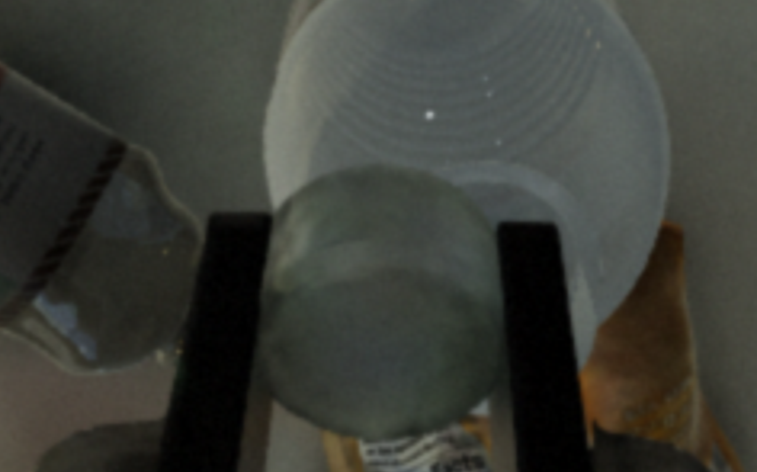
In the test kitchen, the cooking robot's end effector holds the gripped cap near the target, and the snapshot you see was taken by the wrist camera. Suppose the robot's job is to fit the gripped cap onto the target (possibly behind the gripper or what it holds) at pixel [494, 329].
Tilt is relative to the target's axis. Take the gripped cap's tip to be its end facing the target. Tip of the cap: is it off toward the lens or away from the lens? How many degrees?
Toward the lens, 9°

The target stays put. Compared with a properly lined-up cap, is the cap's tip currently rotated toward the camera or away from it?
The tip is rotated 9° toward the camera.

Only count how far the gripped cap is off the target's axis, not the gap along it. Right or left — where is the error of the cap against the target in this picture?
Left

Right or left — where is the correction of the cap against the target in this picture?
Right
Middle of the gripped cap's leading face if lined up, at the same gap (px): (496, 347)
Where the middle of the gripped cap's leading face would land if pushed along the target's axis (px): (380, 248)
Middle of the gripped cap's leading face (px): (379, 264)

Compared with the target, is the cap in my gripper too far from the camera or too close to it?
It's too close to the camera.

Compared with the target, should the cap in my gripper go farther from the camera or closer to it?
It should go farther from the camera.
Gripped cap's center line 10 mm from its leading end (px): (379, 326)
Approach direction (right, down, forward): [0.00, -0.31, 0.95]
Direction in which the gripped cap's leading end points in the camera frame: [-0.01, -0.46, 0.89]
